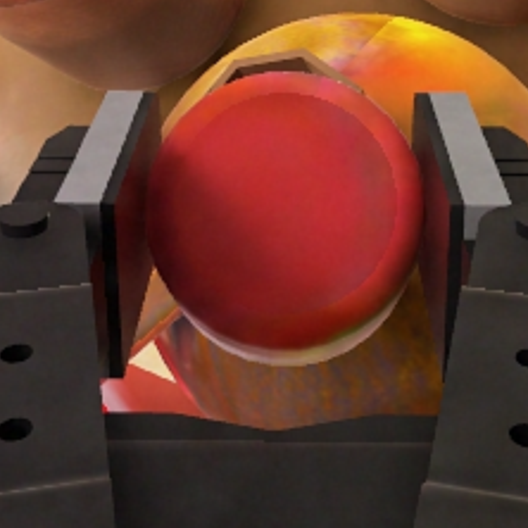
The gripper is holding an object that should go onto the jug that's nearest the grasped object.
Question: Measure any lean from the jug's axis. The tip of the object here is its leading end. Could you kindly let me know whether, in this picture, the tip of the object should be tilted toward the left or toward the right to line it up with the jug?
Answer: The tip should be tilted toward the right.
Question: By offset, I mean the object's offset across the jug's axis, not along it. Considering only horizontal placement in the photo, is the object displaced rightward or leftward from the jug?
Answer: It's displaced rightward.
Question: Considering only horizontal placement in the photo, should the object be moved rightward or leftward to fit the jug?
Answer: It should be moved leftward.
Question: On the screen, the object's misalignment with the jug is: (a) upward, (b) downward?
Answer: (b) downward
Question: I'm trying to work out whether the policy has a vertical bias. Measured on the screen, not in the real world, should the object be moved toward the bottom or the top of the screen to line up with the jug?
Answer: Top
